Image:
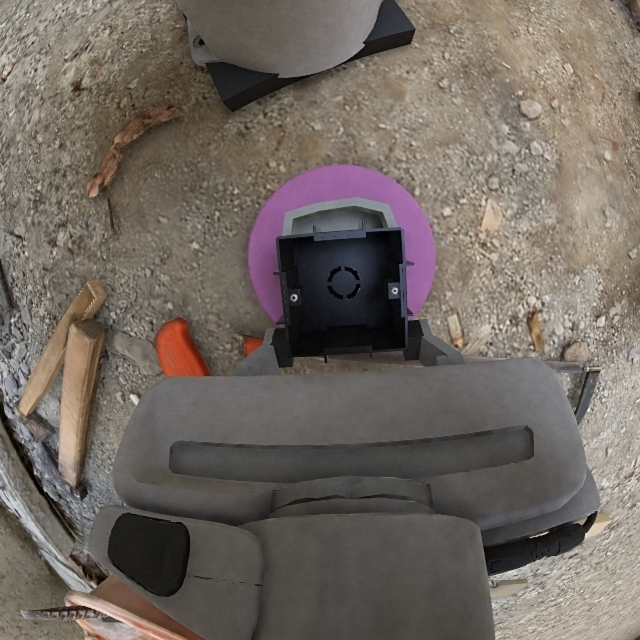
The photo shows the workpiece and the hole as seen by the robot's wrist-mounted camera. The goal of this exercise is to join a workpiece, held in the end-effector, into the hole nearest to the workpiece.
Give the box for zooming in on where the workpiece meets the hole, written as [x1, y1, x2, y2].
[240, 140, 510, 410]
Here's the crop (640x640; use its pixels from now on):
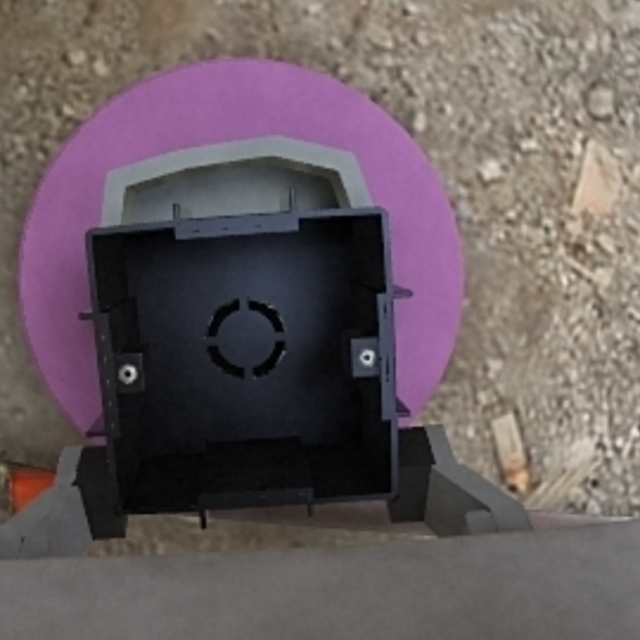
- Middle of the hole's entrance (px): [239, 282]
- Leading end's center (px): [246, 338]
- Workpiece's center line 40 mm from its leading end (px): [246, 362]
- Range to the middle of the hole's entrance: 23.5 cm
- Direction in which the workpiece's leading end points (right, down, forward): [0.07, -0.24, 0.97]
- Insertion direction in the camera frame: [0.08, -0.24, 0.97]
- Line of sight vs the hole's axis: 3°
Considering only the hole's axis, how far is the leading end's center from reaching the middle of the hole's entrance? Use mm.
Can't tell exactly when looking along the axis: roughly 7 to 32 mm. A side view would settle it.
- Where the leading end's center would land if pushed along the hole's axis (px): [246, 327]
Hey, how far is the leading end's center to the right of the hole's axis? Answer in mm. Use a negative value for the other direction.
2
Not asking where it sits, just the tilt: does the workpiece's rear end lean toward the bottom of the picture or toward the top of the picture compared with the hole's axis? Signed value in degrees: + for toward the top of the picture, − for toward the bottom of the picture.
0
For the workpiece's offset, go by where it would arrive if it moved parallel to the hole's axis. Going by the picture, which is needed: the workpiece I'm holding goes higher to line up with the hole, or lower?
higher
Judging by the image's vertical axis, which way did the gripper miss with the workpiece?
Down
